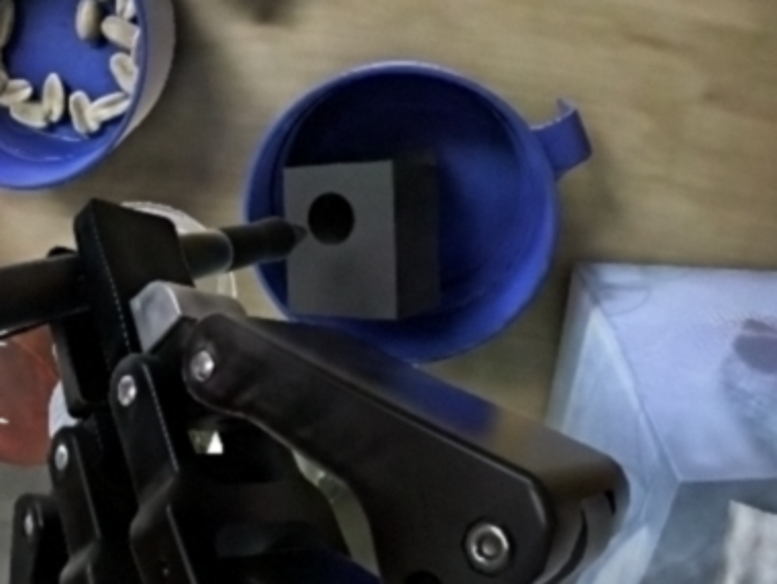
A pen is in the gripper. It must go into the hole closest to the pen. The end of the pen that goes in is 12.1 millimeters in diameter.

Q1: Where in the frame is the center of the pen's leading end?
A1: [303, 232]
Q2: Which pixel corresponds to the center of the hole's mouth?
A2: [330, 219]
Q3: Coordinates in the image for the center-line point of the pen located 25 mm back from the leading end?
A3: [259, 242]
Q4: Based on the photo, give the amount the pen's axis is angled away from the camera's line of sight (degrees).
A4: 29
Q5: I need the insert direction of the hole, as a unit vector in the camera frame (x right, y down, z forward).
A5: [0.54, -0.09, 0.84]
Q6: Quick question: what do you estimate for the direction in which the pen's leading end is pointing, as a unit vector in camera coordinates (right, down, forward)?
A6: [0.49, -0.15, 0.86]
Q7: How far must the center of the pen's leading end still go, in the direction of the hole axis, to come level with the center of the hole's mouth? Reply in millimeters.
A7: 18.2 mm
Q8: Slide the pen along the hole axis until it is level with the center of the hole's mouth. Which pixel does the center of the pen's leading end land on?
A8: [333, 230]
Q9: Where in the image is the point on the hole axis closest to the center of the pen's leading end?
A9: [300, 220]
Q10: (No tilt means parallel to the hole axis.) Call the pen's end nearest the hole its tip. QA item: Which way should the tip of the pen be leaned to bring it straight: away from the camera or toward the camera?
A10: The tip should be leaned 3° toward the camera.
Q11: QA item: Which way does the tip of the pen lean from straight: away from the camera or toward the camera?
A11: The tip leans 3° away from the camera.
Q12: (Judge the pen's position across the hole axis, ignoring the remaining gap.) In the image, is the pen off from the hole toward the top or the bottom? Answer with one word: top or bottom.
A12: bottom
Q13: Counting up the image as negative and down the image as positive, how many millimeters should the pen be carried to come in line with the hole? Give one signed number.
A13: -3.6 mm
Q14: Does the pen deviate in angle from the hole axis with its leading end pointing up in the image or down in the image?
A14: up
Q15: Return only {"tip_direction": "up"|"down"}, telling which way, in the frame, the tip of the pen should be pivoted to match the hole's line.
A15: {"tip_direction": "down"}
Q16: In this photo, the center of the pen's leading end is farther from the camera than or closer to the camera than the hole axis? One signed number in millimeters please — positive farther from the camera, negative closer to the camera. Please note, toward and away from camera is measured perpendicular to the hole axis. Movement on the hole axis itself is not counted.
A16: -0.9
